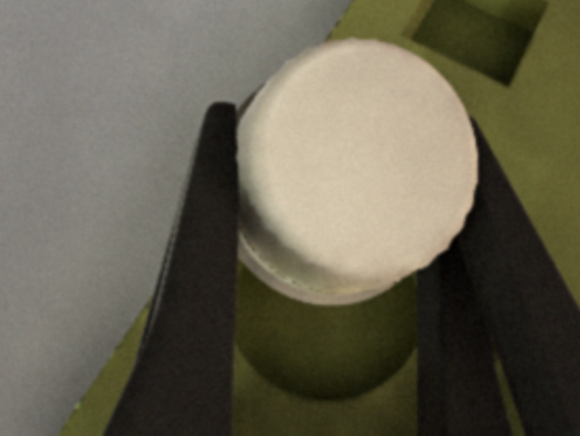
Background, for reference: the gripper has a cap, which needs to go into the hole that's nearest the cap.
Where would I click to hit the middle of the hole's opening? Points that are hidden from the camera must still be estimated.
(328, 287)

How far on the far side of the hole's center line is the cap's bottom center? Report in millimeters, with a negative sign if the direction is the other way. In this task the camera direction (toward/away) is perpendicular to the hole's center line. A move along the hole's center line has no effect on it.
4.6

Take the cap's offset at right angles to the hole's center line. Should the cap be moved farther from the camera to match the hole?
No

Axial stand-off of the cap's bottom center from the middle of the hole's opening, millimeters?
30.6 mm

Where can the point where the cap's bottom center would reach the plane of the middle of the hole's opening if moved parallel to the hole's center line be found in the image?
(321, 258)

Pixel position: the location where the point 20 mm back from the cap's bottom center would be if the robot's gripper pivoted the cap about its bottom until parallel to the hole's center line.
(336, 111)

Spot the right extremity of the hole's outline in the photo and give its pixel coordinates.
(429, 299)

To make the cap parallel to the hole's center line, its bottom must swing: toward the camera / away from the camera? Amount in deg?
toward, 12°

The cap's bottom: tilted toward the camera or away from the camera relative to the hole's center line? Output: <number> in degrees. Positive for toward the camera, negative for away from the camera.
-12

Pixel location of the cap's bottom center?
(329, 180)

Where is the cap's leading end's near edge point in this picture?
(308, 304)

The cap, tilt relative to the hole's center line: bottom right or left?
left
